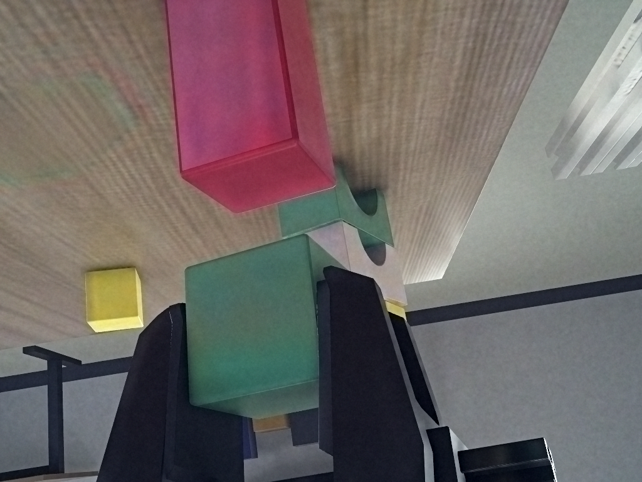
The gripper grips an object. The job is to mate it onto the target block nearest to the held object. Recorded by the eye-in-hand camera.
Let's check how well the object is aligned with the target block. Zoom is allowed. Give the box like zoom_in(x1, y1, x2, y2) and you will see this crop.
zoom_in(110, 50, 480, 420)
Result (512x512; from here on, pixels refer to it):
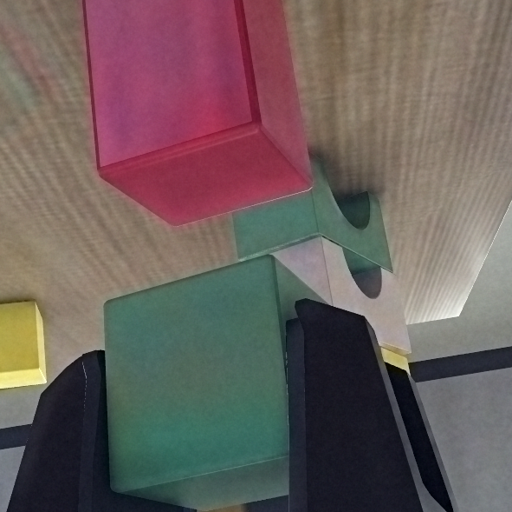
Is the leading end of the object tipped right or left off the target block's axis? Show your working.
Leading end at (225, 304)
20 mm back along its center line: (237, 423)
If it were straight, that would be at (241, 425)
The difference has a component of 3.9 px left
At about 6.39 px/mm, that's 3.9 / 6.39 = 0.6 mm
Its tail end leans asin(0.6 / 20) = 2° that way, so its leading end points right
Answer: right
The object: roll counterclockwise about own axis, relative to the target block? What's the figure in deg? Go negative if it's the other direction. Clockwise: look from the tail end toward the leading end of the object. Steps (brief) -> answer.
Across its leading end, its midline runs from (148, 325) to (307, 281)
Matched to the target block, that would run from (146, 324) to (309, 283)
So it's rolled about 3° counterclockwise
Answer: +3
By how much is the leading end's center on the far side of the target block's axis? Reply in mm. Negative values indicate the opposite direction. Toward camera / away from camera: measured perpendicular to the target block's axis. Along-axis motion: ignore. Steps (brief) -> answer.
Leading end at (225, 304), target block at (212, 184)
Gap along the axis ≈ 21.7 mm
Pushed straight on, it lands at (210, 184)
Its miss has a component of 0.2 px toward the camera
Scale that way ≈ 2.39 px/mm
Offset = 0.2 / 2.39 = 0.1 mm
Answer: -0.1
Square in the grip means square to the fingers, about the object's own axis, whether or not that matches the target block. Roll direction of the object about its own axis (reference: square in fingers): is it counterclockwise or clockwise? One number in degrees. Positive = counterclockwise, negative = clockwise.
0
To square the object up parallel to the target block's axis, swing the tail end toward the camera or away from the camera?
away
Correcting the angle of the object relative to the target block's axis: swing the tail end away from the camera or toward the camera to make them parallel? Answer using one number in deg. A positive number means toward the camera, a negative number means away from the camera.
-5
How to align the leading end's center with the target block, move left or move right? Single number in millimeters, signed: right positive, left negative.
+0.4
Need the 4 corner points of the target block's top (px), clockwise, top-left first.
(94, 177), (260, 127), (316, 190), (173, 230)
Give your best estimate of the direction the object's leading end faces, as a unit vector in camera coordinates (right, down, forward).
[-0.12, -0.91, 0.41]
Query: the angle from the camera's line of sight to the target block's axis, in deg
66°
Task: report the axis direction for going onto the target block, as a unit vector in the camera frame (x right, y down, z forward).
[-0.15, -0.94, 0.32]
